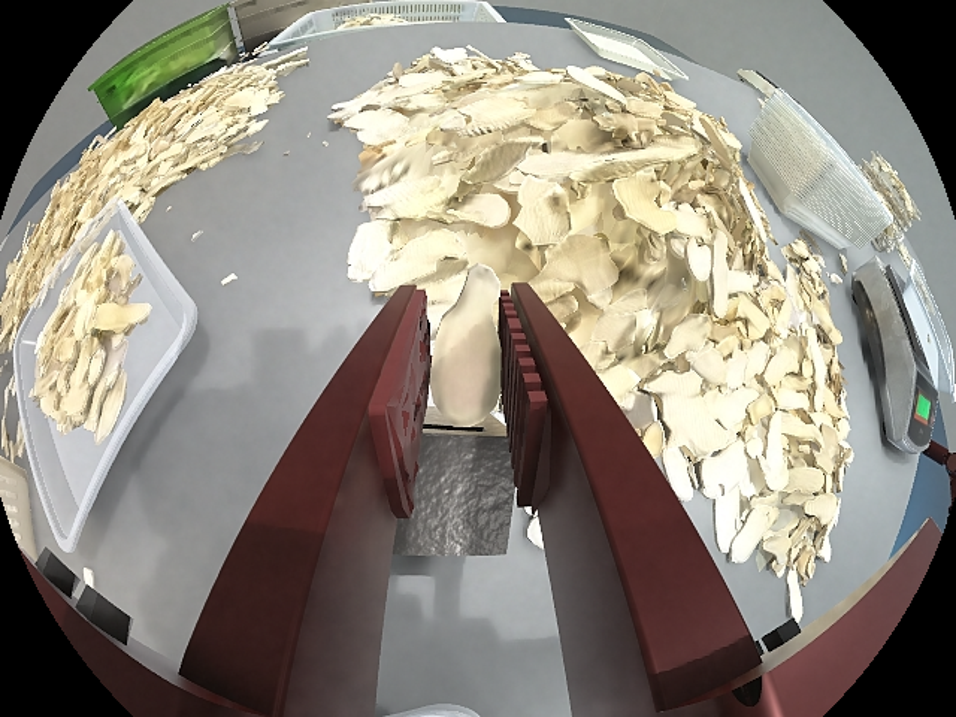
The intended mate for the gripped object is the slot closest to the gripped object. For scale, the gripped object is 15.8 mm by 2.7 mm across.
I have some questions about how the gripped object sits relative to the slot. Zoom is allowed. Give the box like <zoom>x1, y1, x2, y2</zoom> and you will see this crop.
<zoom>350, 200, 620, 470</zoom>
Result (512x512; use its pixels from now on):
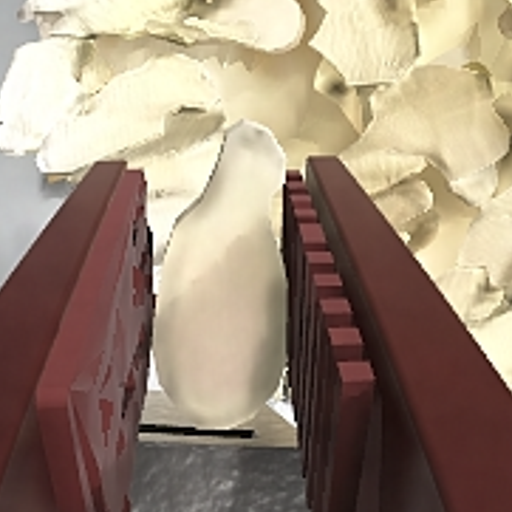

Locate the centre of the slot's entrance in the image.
(185, 430)

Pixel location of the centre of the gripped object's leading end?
(215, 425)

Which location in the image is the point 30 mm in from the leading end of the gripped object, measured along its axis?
(244, 166)

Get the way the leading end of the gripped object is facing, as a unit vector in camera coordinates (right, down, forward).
[-0.11, 0.96, 0.25]

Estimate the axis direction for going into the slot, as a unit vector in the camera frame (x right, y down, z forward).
[-0.08, 1.00, 0.00]

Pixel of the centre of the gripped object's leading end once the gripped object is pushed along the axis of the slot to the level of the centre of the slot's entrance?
(213, 443)

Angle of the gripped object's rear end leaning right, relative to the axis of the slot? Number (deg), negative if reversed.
1

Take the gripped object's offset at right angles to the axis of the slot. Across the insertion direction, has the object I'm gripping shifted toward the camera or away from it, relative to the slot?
It has shifted toward the camera.

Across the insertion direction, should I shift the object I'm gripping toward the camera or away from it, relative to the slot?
I should shift it away from the camera.

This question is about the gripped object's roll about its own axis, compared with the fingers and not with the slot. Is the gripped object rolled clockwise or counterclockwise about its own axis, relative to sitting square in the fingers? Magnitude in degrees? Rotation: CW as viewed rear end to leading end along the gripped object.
counterclockwise, 7 deg

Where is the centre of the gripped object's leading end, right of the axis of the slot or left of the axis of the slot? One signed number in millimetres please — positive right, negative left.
4

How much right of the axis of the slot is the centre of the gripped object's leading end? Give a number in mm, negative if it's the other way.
4

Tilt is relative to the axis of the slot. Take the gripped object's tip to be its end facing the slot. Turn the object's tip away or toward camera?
toward
